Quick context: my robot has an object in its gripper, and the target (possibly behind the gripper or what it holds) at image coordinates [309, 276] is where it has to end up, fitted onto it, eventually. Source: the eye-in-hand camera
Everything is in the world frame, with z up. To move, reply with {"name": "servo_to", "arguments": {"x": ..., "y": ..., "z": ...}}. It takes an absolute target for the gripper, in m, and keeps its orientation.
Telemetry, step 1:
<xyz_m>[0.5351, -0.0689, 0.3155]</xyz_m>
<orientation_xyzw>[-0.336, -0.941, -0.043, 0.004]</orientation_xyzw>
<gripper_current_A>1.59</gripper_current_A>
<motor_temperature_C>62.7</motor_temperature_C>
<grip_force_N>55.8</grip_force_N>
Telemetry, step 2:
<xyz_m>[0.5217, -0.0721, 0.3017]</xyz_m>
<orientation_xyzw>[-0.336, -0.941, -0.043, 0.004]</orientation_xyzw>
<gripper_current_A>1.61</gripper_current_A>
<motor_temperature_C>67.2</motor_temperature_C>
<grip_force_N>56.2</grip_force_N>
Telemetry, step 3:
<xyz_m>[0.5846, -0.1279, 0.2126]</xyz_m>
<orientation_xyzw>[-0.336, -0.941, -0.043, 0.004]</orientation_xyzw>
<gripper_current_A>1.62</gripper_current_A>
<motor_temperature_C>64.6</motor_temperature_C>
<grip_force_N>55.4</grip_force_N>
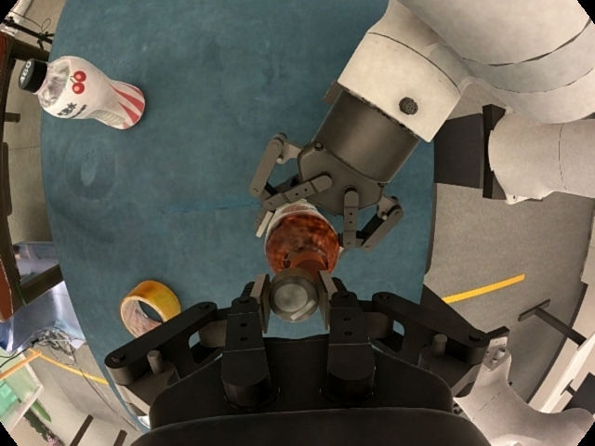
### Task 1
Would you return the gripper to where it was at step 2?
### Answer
{"name": "servo_to", "arguments": {"x": 0.5217, "y": -0.0721, "z": 0.3017}}
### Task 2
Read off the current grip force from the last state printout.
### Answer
55.4 N
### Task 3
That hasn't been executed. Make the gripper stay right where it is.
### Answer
{"name": "servo_to", "arguments": {"x": 0.5846, "y": -0.1279, "z": 0.2126}}
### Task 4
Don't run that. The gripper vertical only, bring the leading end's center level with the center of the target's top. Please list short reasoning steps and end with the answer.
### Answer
Now at [0.5846, -0.1279, 0.2126]
Move by [0.0000, 0.0000, -0.0102]
x: 0.5846 + 0.0000 = 0.5846
y: -0.1279 + 0.0000 = -0.1279
z: 0.2126 - 0.0102 = 0.2024
Final answer: {"name": "servo_to", "arguments": {"x": 0.5846, "y": -0.1279, "z": 0.2024}}
